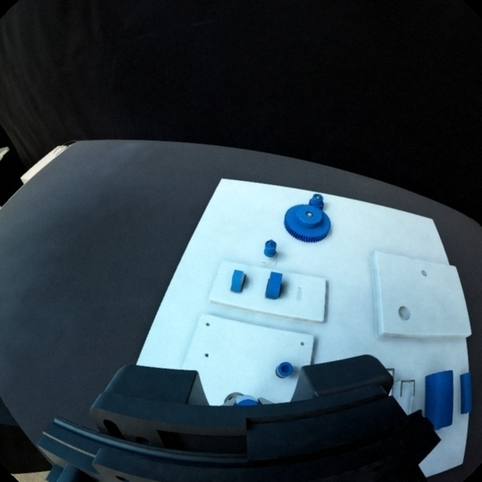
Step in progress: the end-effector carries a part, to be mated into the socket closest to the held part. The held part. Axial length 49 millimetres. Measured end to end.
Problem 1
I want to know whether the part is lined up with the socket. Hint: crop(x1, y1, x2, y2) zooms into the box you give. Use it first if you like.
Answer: crop(190, 350, 290, 450)
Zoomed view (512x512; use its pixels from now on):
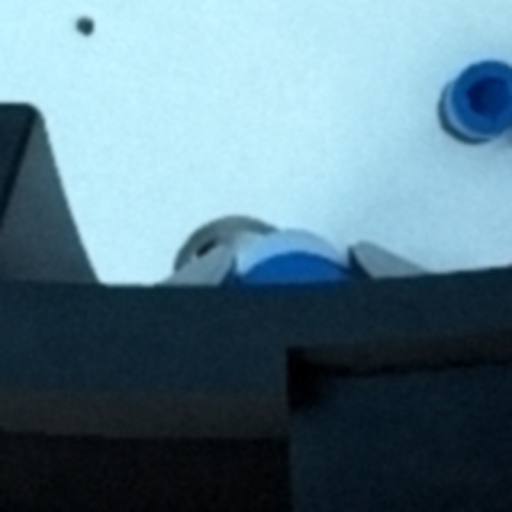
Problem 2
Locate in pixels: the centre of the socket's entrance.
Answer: (239, 278)
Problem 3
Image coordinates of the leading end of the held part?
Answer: (292, 276)
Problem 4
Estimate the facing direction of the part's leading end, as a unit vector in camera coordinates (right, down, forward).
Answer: [0.02, 0.58, 0.81]
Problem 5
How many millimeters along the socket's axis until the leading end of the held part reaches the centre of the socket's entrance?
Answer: Hard to tell from nearly end-on: about 9 to 31 mm. A side view would settle it.
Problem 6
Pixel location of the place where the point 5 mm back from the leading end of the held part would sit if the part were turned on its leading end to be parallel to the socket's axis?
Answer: (292, 277)
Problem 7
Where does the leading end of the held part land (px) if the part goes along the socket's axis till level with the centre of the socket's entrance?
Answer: (292, 273)
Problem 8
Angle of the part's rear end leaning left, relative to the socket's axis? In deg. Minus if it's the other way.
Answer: -0.5
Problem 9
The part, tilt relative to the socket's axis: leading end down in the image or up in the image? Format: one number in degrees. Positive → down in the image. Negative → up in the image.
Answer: -3.7
